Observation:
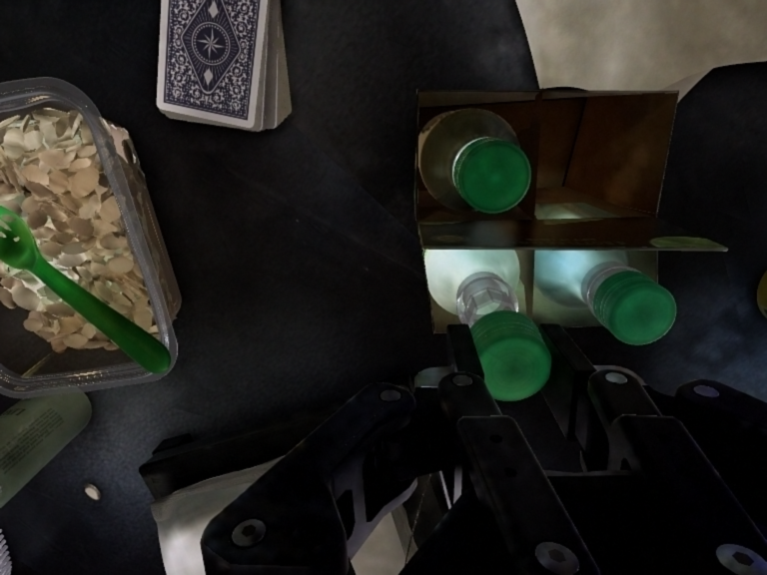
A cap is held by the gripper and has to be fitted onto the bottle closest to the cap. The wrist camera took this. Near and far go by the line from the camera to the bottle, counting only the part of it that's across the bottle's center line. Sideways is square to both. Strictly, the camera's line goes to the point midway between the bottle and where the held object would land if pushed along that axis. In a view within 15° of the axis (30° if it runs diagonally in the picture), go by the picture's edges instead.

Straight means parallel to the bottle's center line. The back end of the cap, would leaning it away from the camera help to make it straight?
No
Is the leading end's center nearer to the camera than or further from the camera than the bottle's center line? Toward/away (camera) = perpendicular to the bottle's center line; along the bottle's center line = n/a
nearer
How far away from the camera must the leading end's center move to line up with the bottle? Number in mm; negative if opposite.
3.0
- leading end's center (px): (501, 341)
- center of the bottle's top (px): (494, 323)
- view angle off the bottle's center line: 25°
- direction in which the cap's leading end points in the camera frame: [0.03, -0.40, 0.92]
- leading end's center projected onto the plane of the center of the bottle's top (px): (490, 317)
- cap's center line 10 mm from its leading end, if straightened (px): (506, 354)
